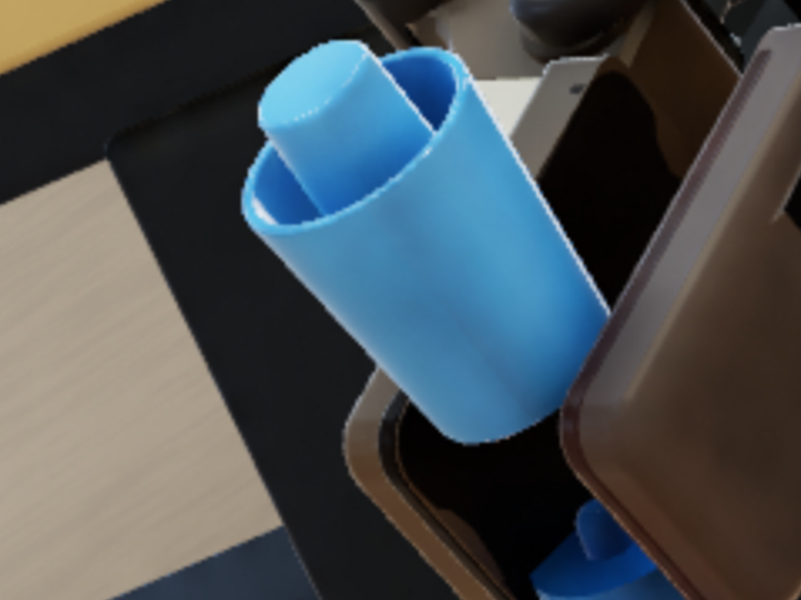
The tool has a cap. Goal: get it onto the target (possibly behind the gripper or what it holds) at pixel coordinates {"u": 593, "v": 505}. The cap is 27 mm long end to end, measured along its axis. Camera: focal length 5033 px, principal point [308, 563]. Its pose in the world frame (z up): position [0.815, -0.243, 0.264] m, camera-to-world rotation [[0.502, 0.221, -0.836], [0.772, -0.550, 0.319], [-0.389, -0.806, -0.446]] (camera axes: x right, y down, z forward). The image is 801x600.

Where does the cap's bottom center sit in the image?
[525, 370]
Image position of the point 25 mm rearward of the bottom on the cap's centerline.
[329, 106]
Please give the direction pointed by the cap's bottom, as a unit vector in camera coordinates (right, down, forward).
[0.54, 0.68, 0.50]
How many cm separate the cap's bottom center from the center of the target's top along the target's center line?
1.30 cm
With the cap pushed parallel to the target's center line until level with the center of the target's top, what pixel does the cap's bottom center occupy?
[594, 523]
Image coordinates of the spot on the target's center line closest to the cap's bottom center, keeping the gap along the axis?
[525, 353]
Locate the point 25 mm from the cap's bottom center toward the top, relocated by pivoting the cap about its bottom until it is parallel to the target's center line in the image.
[385, 60]
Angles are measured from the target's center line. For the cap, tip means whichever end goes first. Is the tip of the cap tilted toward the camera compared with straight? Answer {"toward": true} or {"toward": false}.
{"toward": false}
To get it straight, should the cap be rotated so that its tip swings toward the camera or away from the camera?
Toward the camera
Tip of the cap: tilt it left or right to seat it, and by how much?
Left by 11°
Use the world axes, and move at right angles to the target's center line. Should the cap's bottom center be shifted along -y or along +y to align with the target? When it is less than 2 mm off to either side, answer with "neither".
neither
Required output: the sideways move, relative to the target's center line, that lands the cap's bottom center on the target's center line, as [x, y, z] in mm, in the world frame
[-2.0, 1.5, 0.0]
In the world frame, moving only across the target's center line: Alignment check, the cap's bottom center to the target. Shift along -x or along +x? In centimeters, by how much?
-x, 0.20 cm
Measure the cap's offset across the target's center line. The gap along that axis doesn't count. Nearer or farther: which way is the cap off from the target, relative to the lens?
Nearer
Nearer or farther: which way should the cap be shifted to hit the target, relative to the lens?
Farther
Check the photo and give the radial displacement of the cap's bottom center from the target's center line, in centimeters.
0.25 cm
